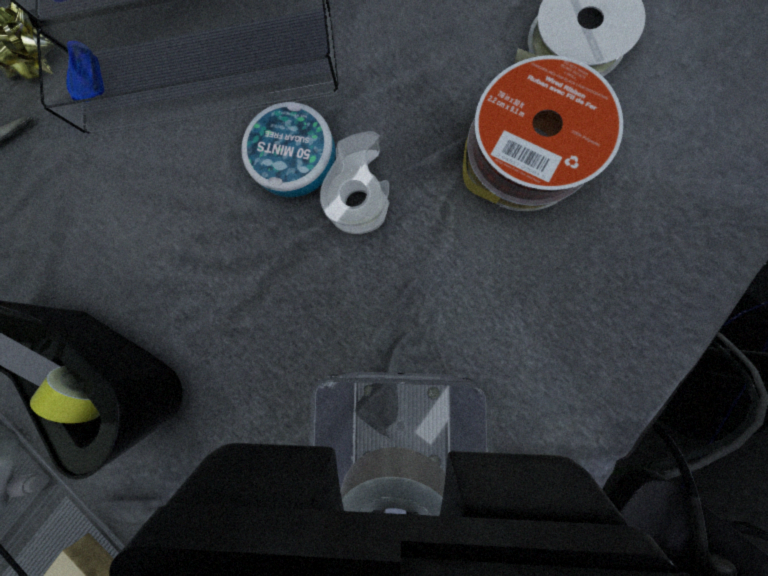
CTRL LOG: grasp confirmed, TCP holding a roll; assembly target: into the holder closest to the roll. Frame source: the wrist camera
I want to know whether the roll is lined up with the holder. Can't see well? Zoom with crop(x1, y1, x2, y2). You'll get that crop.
crop(200, 216, 560, 576)
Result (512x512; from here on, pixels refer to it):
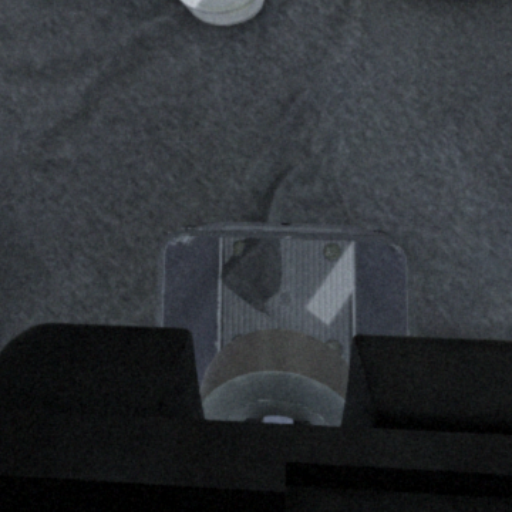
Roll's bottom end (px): (280, 401)
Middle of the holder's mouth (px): (281, 367)
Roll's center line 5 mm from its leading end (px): (279, 415)
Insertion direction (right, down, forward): [0.08, 0.10, 0.99]
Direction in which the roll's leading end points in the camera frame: [0.08, -0.14, 0.99]
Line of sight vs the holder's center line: 27°
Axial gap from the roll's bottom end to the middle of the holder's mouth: 21 mm
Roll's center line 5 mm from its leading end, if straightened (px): (279, 411)
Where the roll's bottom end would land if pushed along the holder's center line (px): (282, 368)
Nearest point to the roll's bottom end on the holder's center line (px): (279, 400)
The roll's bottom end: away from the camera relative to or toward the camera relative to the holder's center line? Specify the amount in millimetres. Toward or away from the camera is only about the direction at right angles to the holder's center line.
0 mm
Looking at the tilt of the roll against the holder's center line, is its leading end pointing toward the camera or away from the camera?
Toward
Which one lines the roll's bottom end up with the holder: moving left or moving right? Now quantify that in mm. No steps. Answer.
0 mm
